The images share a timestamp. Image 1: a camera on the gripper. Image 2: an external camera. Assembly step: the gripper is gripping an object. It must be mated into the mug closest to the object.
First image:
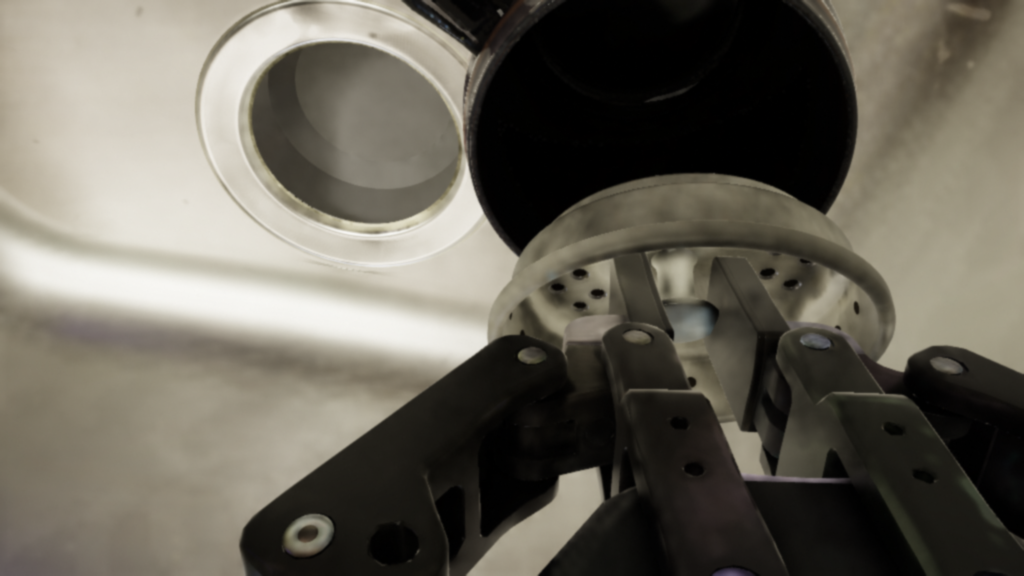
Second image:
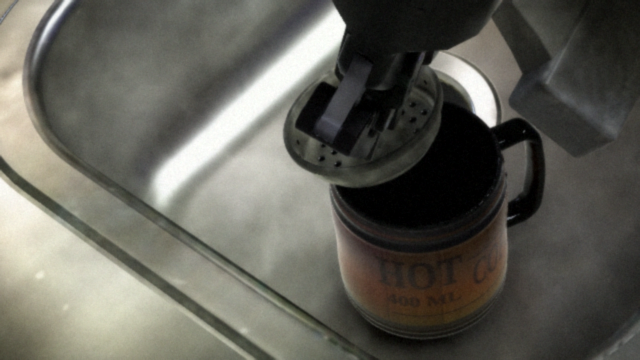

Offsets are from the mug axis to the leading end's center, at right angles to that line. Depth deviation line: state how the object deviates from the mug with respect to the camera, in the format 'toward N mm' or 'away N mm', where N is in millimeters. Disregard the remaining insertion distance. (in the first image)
away 20.1 mm

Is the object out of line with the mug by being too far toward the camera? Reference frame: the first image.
No

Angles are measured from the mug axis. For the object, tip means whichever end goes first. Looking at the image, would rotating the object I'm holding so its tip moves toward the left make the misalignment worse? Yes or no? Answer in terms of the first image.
No

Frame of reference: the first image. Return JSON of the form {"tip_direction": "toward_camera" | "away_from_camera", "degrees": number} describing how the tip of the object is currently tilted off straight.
{"tip_direction": "toward_camera", "degrees": 17}

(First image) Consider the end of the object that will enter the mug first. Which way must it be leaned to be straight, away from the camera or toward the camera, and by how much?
Away from the camera, 17°
